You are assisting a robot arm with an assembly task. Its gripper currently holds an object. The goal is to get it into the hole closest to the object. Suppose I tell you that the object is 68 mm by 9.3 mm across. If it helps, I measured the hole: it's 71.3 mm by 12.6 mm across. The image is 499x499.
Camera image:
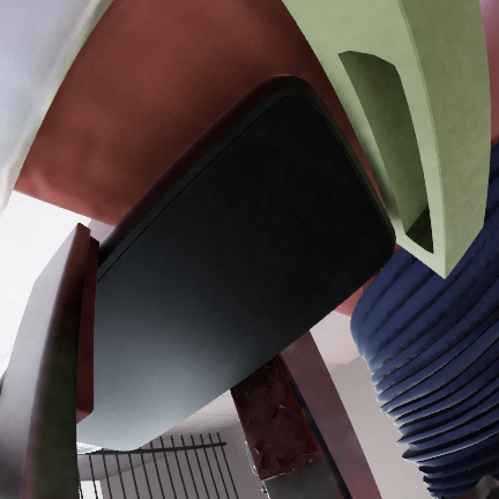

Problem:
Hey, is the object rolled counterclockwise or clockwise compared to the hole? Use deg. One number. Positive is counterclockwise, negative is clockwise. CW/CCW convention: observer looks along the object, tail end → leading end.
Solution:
9

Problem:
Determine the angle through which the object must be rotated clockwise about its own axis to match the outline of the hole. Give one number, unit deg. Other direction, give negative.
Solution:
9

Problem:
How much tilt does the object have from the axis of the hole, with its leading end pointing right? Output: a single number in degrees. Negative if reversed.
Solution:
7

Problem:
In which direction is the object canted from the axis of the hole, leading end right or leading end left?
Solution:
right

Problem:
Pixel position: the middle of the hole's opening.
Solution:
(405, 179)

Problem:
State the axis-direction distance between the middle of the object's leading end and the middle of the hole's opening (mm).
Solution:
3.6 mm

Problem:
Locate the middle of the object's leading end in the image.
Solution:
(361, 169)

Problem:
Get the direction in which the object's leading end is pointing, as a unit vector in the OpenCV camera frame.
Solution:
[0.72, -0.65, -0.26]

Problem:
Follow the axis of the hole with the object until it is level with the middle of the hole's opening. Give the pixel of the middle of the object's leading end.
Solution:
(369, 160)

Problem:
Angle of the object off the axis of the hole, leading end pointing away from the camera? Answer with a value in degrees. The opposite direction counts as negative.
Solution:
-5

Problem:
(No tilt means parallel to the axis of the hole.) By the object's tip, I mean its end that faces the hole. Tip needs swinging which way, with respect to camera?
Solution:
Away from the camera.

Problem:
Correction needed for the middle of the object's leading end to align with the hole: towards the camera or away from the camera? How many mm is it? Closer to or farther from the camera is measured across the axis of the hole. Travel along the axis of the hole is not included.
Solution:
towards, 6.0 mm
